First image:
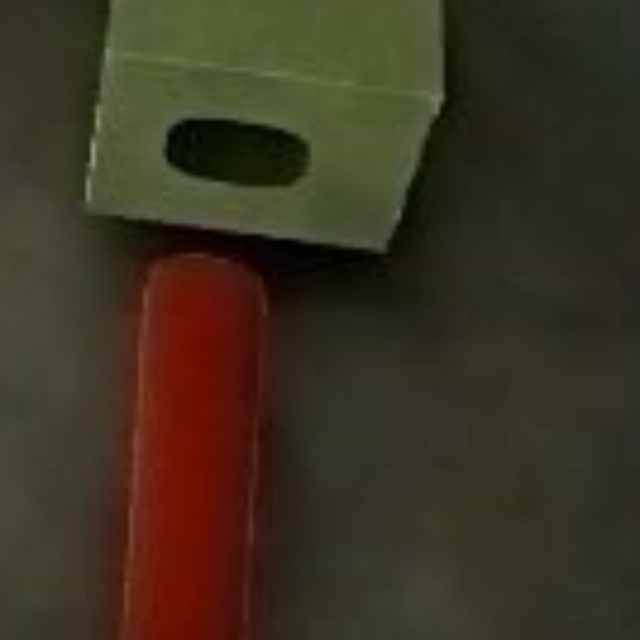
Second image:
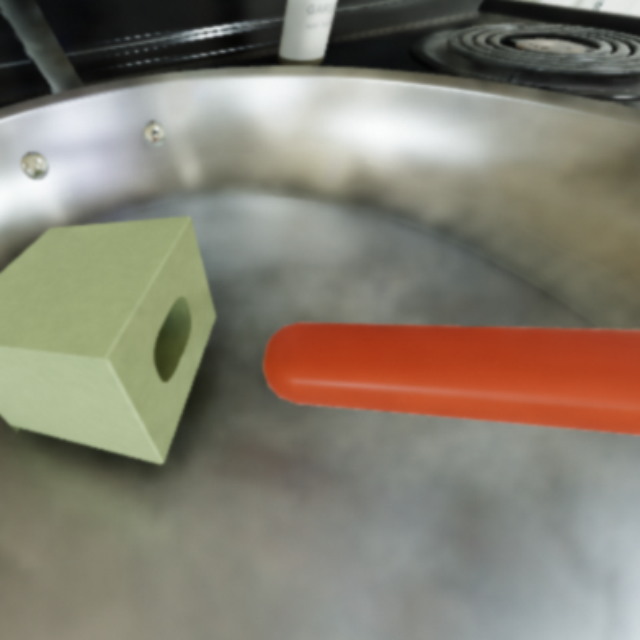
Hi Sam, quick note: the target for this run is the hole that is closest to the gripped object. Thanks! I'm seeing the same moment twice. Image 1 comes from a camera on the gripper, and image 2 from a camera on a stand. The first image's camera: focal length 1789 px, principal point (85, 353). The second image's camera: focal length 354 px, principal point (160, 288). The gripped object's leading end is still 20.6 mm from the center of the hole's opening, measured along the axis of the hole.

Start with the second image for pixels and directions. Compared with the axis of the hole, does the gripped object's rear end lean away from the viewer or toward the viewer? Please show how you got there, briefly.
If it were straight, the gripped object would be seen about 81° from end-on
It's seen about 78° from end-on
Its rear end leans 81 - 78 = 3° toward the viewer, so its leading end points away from the viewer
Answer: Toward

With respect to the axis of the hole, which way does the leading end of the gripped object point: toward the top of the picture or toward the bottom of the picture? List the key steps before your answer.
Leading end at (266, 358)
30 mm back along its center line: (464, 370)
If it were straight, that would be at (463, 377)
The difference has a component of 7.7 px toward the top of the picture
At about 6.54 px/mm, that's 7.7 / 6.54 = 1.2 mm
Its rear end leans asin(1.2 / 30) = 2° that way, so its leading end points toward the bottom of the picture
Answer: Down
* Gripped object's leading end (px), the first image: (206, 265)
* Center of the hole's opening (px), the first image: (237, 153)
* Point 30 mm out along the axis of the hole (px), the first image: (225, 319)
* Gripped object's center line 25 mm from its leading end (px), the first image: (197, 410)
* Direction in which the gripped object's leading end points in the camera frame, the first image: [0.09, -0.78, 0.62]
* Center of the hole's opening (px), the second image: (174, 337)
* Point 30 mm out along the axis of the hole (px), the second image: (320, 348)
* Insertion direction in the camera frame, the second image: [-0.89, -0.01, 0.45]
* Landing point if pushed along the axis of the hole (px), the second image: (171, 349)
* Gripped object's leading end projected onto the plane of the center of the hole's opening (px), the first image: (215, 154)
